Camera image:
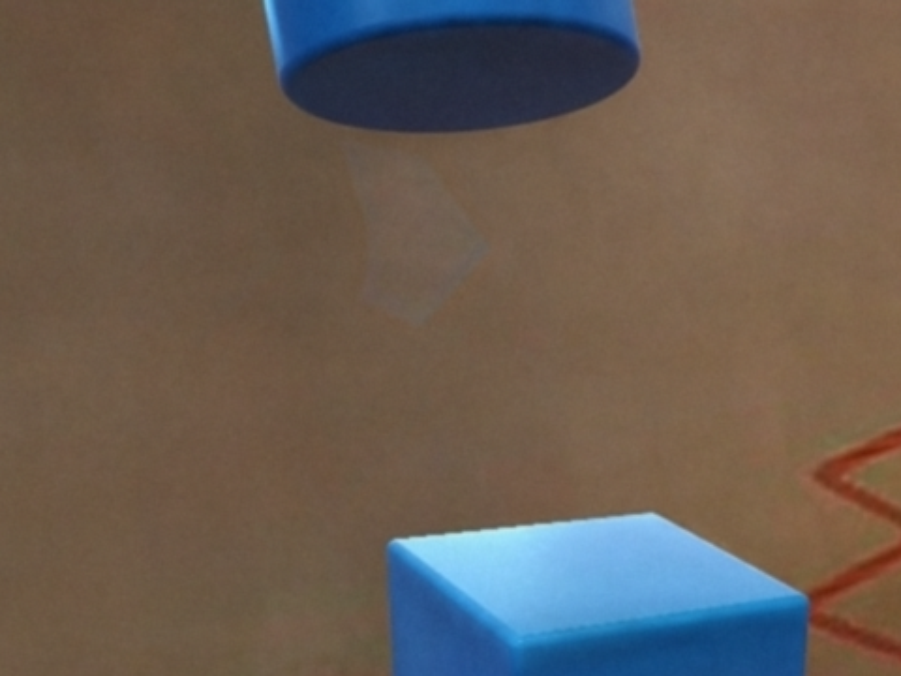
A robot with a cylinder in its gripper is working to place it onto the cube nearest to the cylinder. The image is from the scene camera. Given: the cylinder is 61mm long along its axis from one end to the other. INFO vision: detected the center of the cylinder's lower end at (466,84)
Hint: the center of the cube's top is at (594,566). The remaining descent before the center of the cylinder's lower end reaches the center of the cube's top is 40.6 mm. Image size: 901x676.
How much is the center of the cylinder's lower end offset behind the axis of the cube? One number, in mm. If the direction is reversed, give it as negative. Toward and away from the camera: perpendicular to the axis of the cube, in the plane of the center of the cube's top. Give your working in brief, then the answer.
Lower end at (466,84), cube at (594,566)
Gap along the axis ≈ 40.6 mm
Pushed straight on, it lands at (476,545)
Its miss has a component of 19.0 px away from the viewer
Scale that way ≈ 3.2 px/mm
Offset = 19.0 / 3.2 = 5.9 mm
=> 5.9
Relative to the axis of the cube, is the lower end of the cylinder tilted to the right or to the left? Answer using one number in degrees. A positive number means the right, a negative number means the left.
9
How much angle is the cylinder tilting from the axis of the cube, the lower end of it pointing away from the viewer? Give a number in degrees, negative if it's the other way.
-19
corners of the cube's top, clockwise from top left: (380,538), (656,509), (816,596), (513,640)
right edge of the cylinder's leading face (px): (642,70)
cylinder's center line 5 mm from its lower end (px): (456,23)
